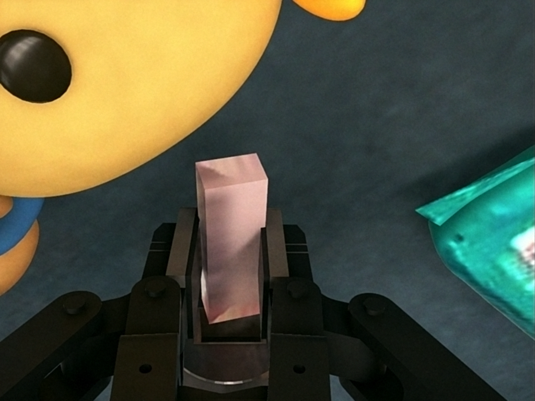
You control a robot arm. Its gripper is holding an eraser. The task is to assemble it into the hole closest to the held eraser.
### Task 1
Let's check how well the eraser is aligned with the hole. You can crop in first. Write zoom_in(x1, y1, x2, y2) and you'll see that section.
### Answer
zoom_in(70, 80, 370, 380)
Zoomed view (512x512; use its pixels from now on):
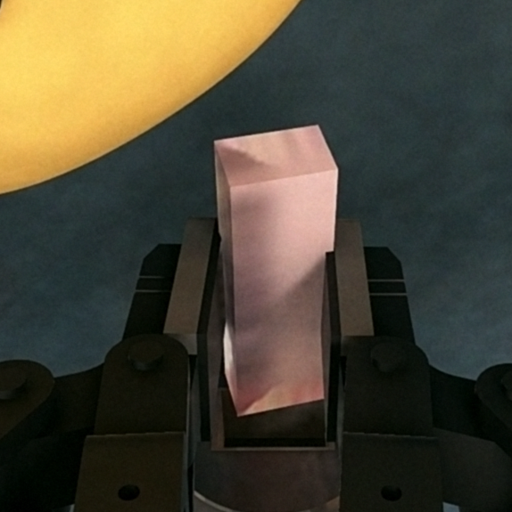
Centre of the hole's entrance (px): (273, 418)
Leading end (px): (275, 387)
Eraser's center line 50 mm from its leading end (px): (278, 225)
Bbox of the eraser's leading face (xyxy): [225, 356, 326, 419]
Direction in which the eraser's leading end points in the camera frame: [-0.05, 0.69, 0.72]
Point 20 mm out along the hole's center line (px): (272, 353)
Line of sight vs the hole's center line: 38 degrees
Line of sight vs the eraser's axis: 33 degrees
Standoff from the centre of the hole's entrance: 2.7 mm
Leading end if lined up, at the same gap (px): (273, 409)
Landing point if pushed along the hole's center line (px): (275, 395)
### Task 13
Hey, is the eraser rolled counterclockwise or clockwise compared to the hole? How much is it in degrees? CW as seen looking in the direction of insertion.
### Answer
Counterclockwise, 16 degrees
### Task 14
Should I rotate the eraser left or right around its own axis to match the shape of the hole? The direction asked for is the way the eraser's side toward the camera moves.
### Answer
Left
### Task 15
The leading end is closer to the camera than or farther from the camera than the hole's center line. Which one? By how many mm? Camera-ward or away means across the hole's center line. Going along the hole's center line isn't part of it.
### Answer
Farther, 5.9 mm
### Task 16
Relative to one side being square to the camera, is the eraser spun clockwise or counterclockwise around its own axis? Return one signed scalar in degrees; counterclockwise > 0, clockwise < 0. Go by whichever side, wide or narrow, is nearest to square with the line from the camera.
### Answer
16
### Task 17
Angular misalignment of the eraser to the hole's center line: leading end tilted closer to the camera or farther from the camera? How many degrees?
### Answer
Farther, 6 degrees
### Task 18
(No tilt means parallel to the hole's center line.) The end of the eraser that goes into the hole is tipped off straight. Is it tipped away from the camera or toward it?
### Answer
away
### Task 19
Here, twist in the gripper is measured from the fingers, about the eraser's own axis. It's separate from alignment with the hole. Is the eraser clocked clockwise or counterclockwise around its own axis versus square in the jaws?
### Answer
Counterclockwise
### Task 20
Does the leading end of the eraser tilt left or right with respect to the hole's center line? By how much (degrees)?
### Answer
Left, 1 degree
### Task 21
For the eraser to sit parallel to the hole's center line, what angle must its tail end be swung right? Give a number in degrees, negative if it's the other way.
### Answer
-1
